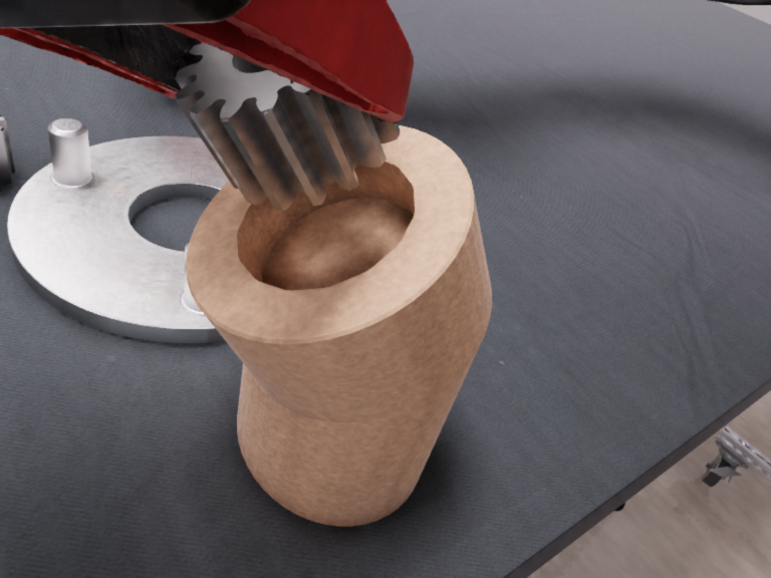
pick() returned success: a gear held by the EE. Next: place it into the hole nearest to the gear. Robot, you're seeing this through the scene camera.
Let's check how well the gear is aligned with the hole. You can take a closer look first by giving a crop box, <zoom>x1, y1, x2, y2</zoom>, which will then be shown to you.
<zoom>150, 0, 510, 360</zoom>
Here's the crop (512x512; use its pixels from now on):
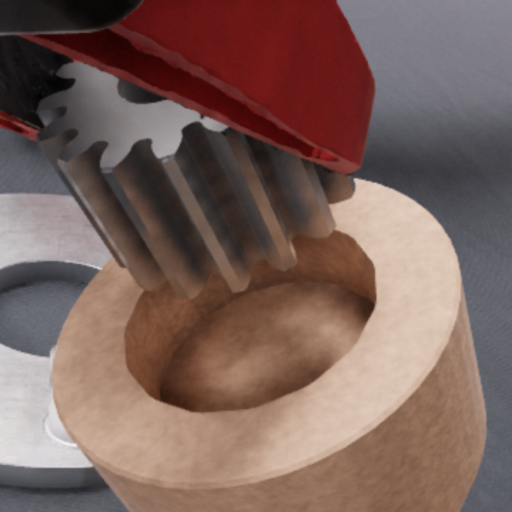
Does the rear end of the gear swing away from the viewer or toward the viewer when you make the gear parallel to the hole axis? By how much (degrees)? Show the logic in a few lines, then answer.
If it were straight, the gear would be seen about 56° from end-on
It's seen about 54° from end-on
Its rear end leans 56 - 54 = 2° toward the viewer, so its leading end points away from the viewer
So: away, 2°
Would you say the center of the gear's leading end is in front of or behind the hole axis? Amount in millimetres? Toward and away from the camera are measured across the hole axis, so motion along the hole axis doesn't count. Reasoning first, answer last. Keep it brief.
Leading end at (233, 204), hole at (247, 308)
Gap along the axis ≈ 11.7 mm
Pushed straight in, it lands at (255, 256)
Its miss has a component of 43.9 px away from the viewer
Scale that way ≈ 3.74 px/mm
Offset = 43.9 / 3.74 = 11.7 mm
So: behind, 11.7 mm
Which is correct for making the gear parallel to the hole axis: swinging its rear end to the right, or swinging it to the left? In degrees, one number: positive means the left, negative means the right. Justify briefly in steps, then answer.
Leading end at (233, 204)
10 mm back along its center line: (210, 155)
If it were straight, that would be at (212, 153)
The difference has a component of 3.2 px to the left
At about 6.4 px/mm, that's 3.2 / 6.4 = 0.5 mm
Its rear end leans asin(0.5 / 10) = 3° that way, so its leading end points to the right
So: -3
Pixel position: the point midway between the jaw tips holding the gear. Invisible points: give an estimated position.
(214, 140)
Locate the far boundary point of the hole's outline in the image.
(217, 234)
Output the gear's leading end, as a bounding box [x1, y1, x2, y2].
[117, 121, 356, 300]
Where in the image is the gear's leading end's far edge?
(203, 139)
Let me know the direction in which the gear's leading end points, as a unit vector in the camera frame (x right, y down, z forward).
[0.28, 0.57, 0.77]
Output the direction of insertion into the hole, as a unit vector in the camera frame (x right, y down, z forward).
[0.24, 0.61, 0.75]
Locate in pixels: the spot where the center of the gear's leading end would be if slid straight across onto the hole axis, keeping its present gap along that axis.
(223, 255)
